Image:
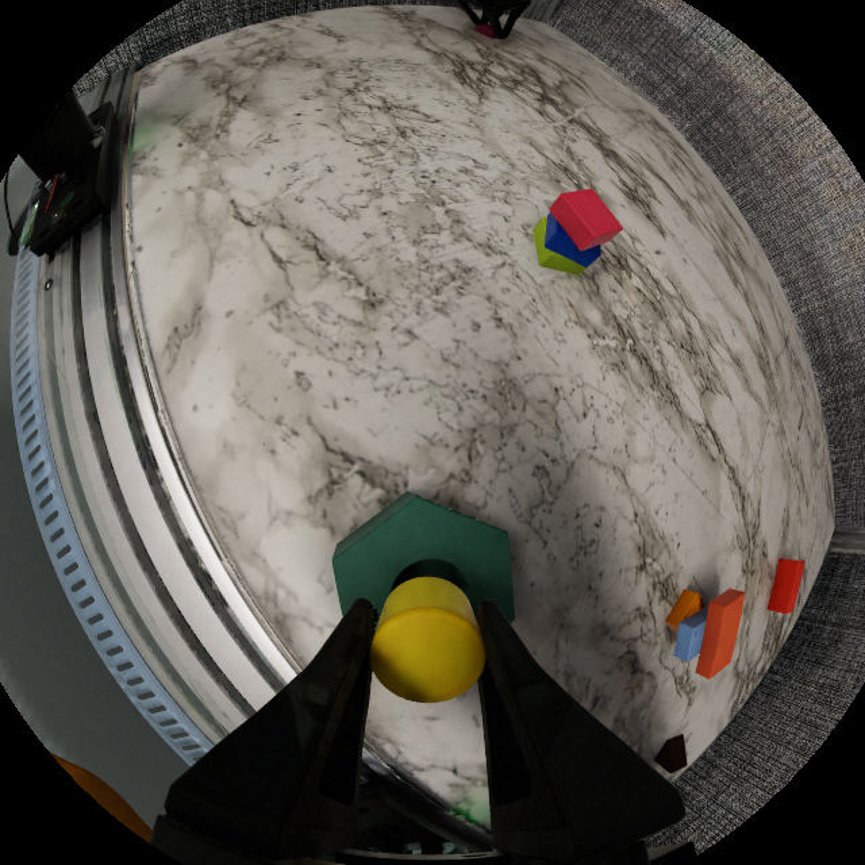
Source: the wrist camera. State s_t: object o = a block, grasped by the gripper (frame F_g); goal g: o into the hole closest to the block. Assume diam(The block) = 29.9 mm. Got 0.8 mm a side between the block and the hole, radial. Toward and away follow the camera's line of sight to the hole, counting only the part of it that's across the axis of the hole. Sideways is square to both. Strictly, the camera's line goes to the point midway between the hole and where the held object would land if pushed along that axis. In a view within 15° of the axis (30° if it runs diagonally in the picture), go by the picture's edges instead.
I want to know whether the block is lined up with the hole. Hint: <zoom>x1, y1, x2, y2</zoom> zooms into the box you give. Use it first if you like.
<zoom>340, 510, 510, 680</zoom>
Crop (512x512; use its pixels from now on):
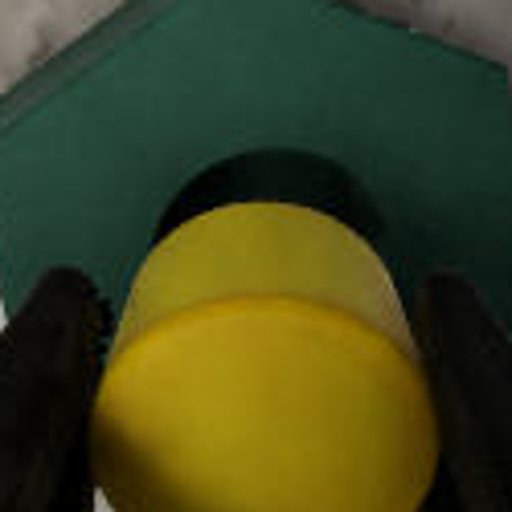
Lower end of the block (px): (263, 322)
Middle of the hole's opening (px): (271, 260)
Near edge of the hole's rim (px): (221, 160)
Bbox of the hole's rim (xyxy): [150, 148, 387, 364]
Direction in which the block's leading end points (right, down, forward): [-0.02, 0.14, 0.99]
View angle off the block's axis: 23°
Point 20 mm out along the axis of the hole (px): (306, 321)
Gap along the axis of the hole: 20.1 mm
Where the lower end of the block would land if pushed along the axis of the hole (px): (234, 260)
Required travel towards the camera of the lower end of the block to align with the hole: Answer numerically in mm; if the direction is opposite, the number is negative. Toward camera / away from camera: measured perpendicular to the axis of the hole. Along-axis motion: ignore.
-2.3
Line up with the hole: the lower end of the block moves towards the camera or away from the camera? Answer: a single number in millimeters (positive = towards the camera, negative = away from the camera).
-2.3
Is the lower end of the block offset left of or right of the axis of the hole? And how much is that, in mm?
Left, 4.3 mm
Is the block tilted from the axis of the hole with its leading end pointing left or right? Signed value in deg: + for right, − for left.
9
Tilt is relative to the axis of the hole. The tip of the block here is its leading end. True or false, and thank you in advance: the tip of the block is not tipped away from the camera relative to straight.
False
